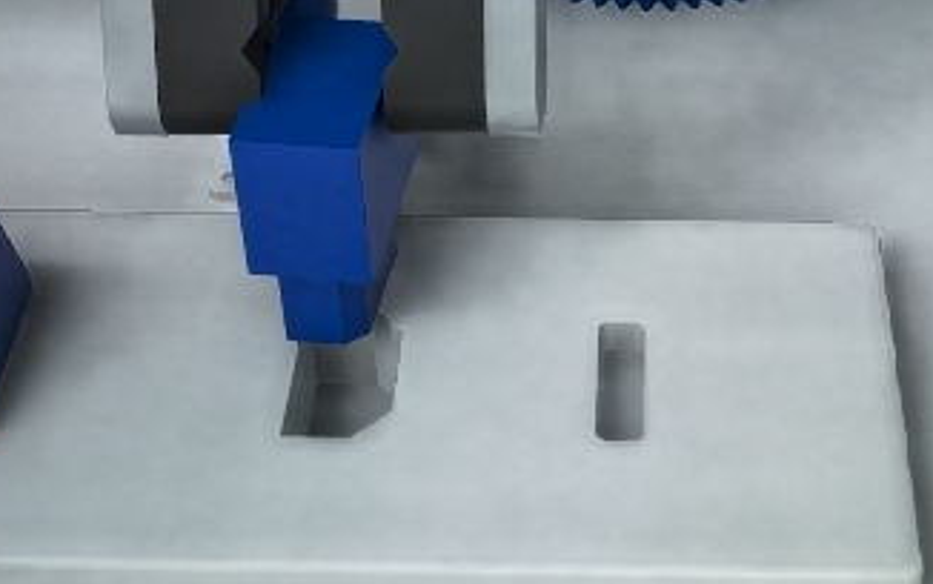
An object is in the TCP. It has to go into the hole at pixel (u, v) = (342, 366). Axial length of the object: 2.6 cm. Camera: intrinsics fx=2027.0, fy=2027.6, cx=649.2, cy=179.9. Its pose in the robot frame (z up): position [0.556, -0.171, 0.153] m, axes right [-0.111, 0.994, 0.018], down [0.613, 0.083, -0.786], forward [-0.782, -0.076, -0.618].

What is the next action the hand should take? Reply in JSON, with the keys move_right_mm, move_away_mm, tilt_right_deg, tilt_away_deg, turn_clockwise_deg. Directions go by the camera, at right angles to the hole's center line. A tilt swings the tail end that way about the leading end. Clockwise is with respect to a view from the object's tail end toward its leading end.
{"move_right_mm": -1.1, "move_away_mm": -10.9, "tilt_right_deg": 1, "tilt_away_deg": -1, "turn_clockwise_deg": 0}

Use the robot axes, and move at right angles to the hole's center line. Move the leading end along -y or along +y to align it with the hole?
+y

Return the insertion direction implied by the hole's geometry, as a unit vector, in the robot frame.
[0.00, 0.00, -1.00]

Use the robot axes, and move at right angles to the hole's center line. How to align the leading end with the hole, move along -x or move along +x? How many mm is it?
+x, 11 mm

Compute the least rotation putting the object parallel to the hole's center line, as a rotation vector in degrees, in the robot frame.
[-1, 1, 0]
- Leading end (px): (345, 289)
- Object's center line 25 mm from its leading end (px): (322, 89)
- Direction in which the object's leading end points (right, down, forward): [0.00, 0.79, 0.61]
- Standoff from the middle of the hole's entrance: 0 mm
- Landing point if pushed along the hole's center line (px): (345, 292)
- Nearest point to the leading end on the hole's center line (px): (341, 363)
